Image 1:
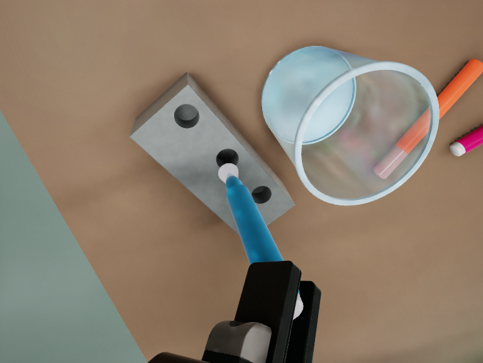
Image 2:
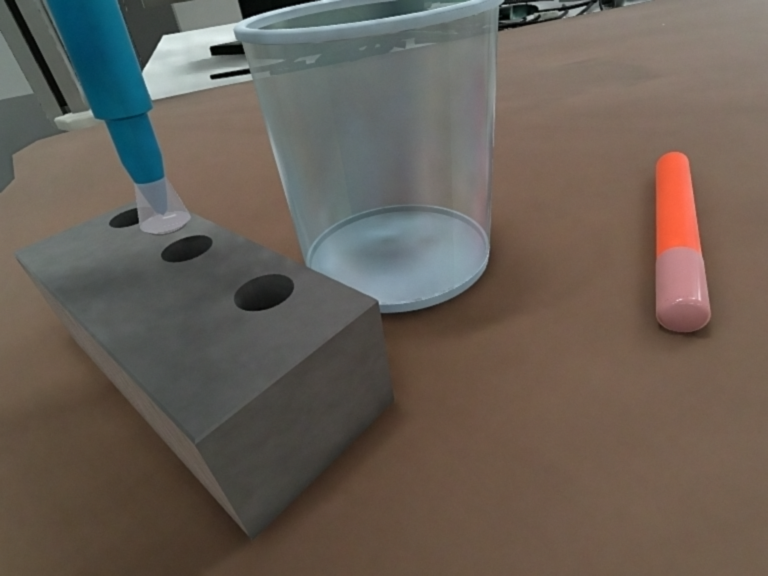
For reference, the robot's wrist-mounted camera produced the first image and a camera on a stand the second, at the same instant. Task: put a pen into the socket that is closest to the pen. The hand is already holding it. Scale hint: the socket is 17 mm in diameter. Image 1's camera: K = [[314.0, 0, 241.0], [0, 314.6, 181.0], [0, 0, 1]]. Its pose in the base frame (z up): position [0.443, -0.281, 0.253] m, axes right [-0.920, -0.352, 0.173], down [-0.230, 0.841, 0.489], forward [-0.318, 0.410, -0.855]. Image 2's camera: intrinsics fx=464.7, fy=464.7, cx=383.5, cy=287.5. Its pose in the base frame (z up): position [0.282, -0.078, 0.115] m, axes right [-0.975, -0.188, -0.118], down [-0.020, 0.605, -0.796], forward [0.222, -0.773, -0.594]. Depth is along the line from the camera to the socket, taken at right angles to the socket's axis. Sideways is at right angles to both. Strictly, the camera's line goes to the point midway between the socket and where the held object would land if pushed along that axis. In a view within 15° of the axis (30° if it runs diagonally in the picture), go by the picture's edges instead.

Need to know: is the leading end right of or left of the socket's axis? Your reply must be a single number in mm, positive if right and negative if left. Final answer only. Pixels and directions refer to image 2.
-2.8
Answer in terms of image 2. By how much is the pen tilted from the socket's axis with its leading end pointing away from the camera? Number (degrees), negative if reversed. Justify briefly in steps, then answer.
If it were straight, the pen would be seen about 67° from end-on
It's seen about 68° from end-on
Its rear end leans 68 - 67 = 1° away from the camera, so its leading end points towards the camera
Answer: -1
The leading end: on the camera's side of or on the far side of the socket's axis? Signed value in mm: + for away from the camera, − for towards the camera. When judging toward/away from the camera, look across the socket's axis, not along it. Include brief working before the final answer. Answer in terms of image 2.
Image 2: leading end at (168, 227), socket at (187, 248)
Image 1: leading end at (227, 171), socket at (227, 159)
Let g be the gap along the axis, d the offset away from image 2's camera, and s the offset to the right in image 2
s ≈ -2.8 mm
In image 2 it looks 8.0 mm out along the axis: 0.9 g + 0.44 d = 8.0
In image 1 it looks 8.6 mm out along the axis: 0.45 g - 0.89 d - 0.09 s = 8.6
Solving: g = 10.8 mm, d = -3.9 mm
Answer: -3.9
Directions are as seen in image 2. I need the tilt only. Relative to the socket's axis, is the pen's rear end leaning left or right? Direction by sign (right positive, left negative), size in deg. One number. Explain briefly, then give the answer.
Leading end at (168, 227)
50 mm back along its center line: (101, 50)
If it were straight, that would be at (89, 53)
The difference has a component of 12.2 px right
At about 4.31 px/mm, that's 12.2 / 4.31 = 2.8 mm
Its rear end leans asin(2.8 / 50) = 3° that way, so its leading end points left
Answer: 3
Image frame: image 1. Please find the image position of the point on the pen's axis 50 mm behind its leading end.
(243, 207)
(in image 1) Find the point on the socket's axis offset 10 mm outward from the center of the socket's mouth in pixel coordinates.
(229, 165)
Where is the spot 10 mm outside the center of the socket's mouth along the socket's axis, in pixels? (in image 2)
(175, 222)
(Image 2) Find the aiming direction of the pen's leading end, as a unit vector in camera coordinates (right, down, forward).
[0.08, 0.83, 0.56]
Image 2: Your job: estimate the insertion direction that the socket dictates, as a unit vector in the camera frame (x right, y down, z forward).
[0.12, 0.80, 0.59]
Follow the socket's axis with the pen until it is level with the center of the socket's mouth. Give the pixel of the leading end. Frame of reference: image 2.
(181, 256)
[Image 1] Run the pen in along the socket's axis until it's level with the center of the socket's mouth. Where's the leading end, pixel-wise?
(225, 164)
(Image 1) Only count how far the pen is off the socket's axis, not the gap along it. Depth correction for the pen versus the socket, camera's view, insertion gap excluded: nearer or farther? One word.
nearer
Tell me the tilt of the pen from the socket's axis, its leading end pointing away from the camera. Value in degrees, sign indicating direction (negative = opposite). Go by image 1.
2
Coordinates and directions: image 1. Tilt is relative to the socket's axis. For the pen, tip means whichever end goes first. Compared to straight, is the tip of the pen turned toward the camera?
No
